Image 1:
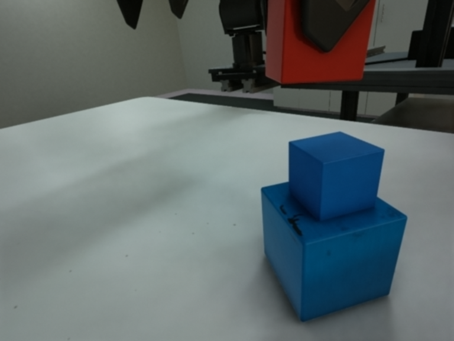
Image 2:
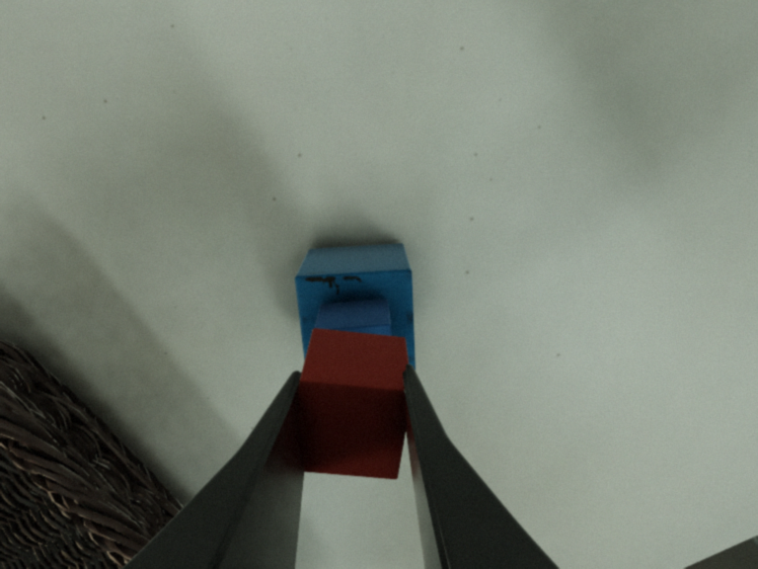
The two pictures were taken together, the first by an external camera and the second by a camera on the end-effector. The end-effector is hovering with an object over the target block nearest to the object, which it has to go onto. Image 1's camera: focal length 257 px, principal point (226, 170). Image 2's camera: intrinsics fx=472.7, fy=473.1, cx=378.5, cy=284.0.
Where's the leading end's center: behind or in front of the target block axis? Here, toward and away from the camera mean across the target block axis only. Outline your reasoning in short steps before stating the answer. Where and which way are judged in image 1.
Image 1: leading end at (308, 77), target block at (332, 144)
Image 2: leading end at (354, 372), target block at (355, 362)
Let g be the gap along the axis, d the offset away from image 1's camera, and s the offset to the right in image 1
s ≈ -11.2 mm
In image 1 it looks 26.2 mm out along the axis: 0.93 g + 0.36 d + 0.02 s = 26.2
In image 2 it looks 0.0 mm across the axis (right is positive): 0.91 d - 0.42 s = 0.0
Solving: g = 30.4 mm, d = -5.2 mm
Answer: in front
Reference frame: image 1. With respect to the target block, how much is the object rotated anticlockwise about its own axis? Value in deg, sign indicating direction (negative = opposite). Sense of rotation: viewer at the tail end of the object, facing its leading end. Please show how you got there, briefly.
Across its leading end, its midline runs from (272, 79) to (343, 76)
Matched to the target block, that would run from (274, 80) to (339, 75)
So it's rolled about 11° clockwise
Answer: -11
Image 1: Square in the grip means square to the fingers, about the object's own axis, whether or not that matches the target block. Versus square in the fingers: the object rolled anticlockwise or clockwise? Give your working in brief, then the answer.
Across its leading end, its midline runs from (272, 79) to (343, 76)
Square in the fingers, that would run from (274, 80) to (340, 75)
So it's rolled about 10° clockwise
Answer: clockwise
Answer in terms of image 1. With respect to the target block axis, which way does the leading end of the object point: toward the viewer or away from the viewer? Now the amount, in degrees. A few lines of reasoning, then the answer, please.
If it were straight, the object would be seen about 82° from end-on
It's seen about 84° from end-on
Its tail end leans 84 - 82 = 2° away from the viewer, so its leading end points toward the viewer
Answer: toward, 2°
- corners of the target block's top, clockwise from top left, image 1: (287, 140), (340, 130), (386, 148), (322, 163)
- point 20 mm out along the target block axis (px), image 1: (336, 99)
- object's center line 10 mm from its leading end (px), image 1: (310, 50)
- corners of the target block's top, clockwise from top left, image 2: (312, 330), (391, 324), (396, 393), (321, 399)
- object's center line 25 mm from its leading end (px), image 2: (351, 423)
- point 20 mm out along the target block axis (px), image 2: (353, 389)
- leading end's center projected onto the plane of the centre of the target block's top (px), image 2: (357, 333)
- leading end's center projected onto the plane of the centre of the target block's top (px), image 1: (306, 148)
